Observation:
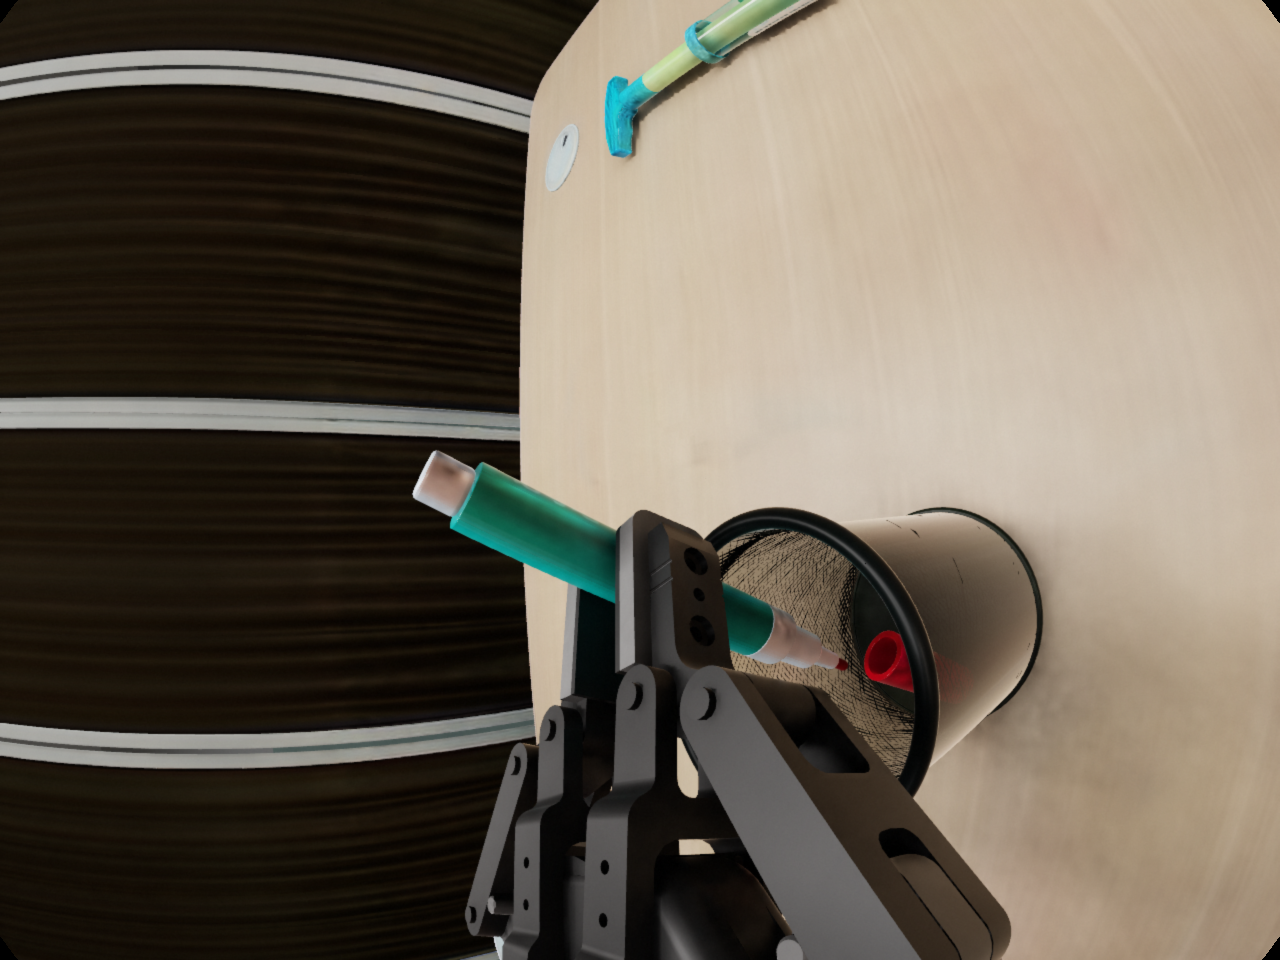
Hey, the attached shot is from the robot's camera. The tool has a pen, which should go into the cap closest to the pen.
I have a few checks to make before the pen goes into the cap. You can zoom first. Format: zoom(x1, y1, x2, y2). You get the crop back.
zoom(730, 540, 920, 730)
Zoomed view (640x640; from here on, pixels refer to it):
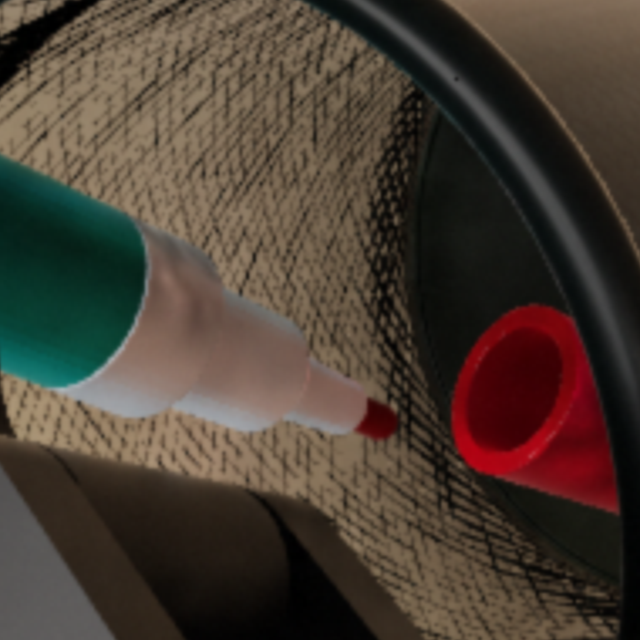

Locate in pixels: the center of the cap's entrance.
(512, 388)

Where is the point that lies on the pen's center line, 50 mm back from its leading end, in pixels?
(23, 273)

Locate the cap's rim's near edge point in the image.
(553, 402)

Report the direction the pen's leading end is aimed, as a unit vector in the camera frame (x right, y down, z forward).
[0.81, 0.45, 0.38]

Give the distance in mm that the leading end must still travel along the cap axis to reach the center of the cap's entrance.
4.4 mm

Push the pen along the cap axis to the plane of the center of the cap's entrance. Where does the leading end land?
(421, 437)

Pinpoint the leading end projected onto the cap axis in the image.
(480, 375)

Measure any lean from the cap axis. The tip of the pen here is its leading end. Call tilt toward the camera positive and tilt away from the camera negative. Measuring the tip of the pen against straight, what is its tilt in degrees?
-11°

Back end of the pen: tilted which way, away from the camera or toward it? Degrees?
Toward the camera, 11°

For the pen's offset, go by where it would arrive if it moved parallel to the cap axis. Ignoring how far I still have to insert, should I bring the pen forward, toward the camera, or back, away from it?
I should bring it forward.
